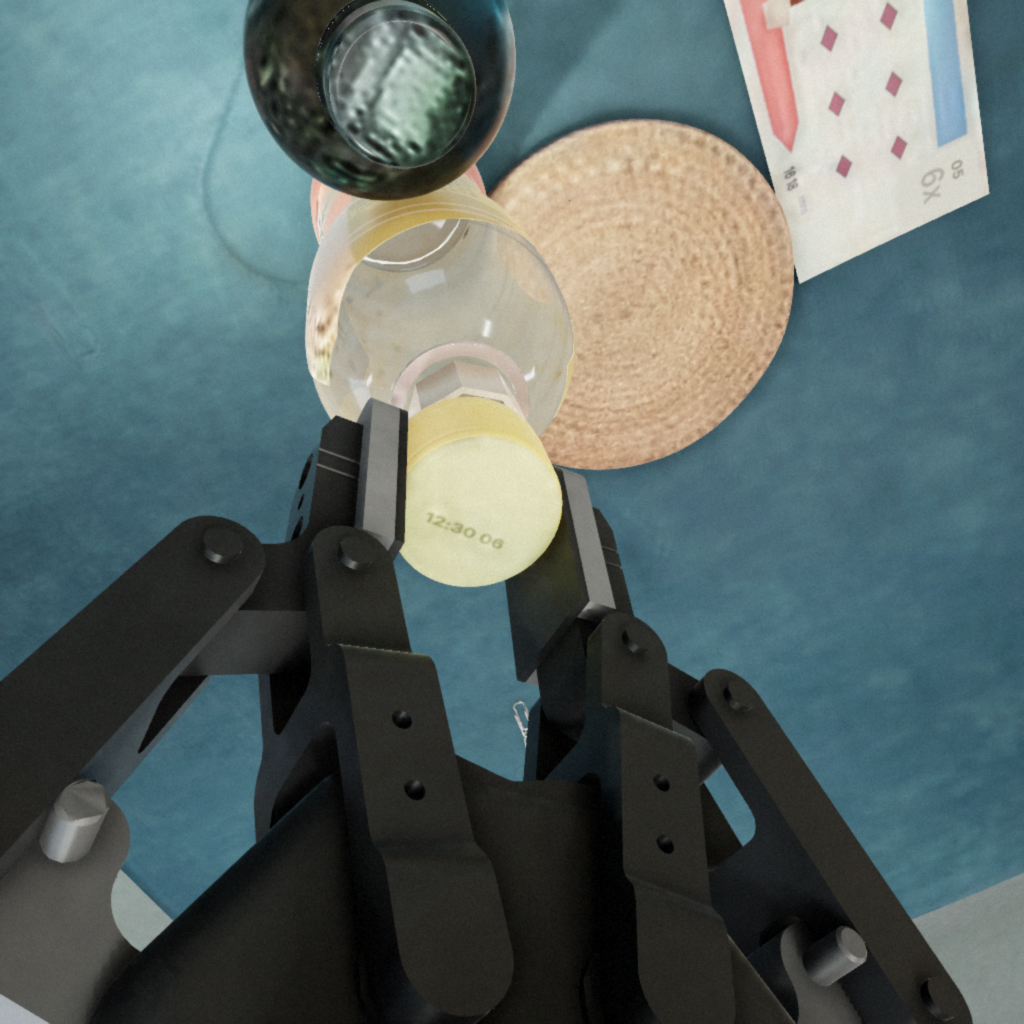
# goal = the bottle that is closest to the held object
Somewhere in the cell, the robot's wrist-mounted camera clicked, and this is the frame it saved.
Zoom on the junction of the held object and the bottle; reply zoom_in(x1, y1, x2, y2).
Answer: zoom_in(270, 250, 590, 570)
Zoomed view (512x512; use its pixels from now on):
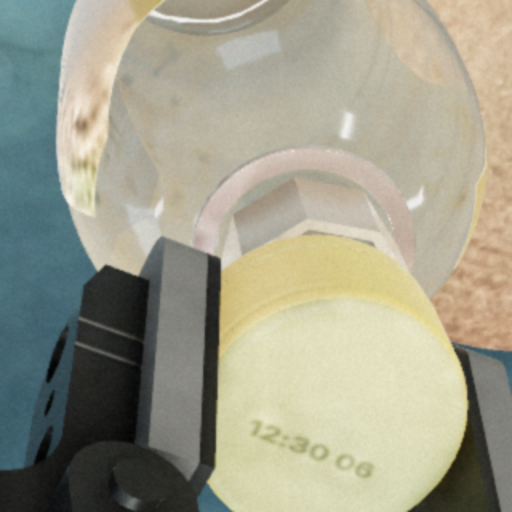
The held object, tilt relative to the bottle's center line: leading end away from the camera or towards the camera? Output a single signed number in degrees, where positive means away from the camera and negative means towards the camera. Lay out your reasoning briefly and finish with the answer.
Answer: If it were straight, the held object would be seen about 30° from end-on
It's seen about 27° from end-on
Its tail end leans 30 - 27 = 3° towards the camera, so its leading end points away from the camera
=> 3
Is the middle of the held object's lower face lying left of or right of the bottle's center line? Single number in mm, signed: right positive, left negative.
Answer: -3.0
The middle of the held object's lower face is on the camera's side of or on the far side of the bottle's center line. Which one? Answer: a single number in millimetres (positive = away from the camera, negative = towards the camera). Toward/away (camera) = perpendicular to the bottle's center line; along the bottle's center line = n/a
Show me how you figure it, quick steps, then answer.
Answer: Leading end at (310, 355), bottle at (321, 306)
Gap along the axis ≈ 22.5 mm
Pushed straight on, it lands at (285, 272)
Its miss has a component of 43.3 px towards the camera
Scale that way ≈ 6.91 px/mm
Offset = 43.3 / 6.91 = 6.3 mm
=> -6.3
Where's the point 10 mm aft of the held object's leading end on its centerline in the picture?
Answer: (323, 394)
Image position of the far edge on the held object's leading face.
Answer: (343, 461)
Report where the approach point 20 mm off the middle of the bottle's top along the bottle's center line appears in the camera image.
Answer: (345, 381)
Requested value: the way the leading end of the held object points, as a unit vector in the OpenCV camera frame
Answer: [-0.19, -0.47, 0.86]
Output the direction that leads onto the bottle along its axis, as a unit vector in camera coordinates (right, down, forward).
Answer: [-0.18, -0.51, 0.84]
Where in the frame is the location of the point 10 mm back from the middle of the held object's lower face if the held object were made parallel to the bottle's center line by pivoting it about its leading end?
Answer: (322, 398)
